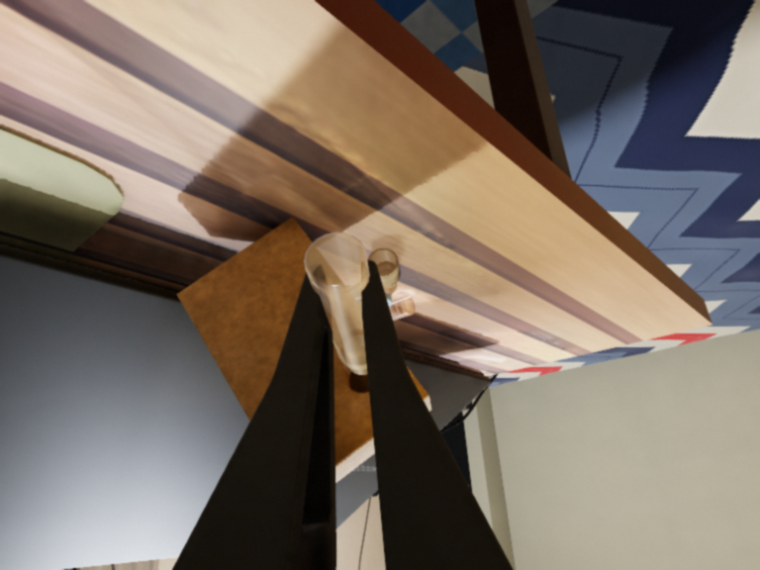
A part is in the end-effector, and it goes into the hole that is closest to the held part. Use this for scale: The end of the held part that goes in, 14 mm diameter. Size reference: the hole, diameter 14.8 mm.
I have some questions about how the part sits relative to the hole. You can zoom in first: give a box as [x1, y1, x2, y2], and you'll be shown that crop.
[300, 270, 450, 420]
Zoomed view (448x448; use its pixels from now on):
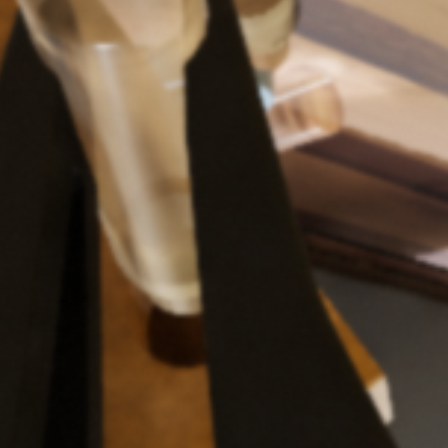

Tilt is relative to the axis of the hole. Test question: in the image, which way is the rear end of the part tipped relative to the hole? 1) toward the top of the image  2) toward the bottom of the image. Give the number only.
1

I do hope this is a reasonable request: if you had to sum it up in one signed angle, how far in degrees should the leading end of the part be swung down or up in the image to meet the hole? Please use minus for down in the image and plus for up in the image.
+5°

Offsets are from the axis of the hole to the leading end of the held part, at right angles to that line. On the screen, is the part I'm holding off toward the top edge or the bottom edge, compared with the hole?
top

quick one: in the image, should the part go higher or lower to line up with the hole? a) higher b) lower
b
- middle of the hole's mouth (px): (189, 302)
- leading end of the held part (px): (187, 270)
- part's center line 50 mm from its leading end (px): (139, 72)
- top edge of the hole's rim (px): (189, 239)
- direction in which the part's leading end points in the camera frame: [0.05, 0.47, 0.88]
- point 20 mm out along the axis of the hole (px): (159, 257)
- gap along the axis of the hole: 2.0 mm
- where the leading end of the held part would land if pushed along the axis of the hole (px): (189, 274)
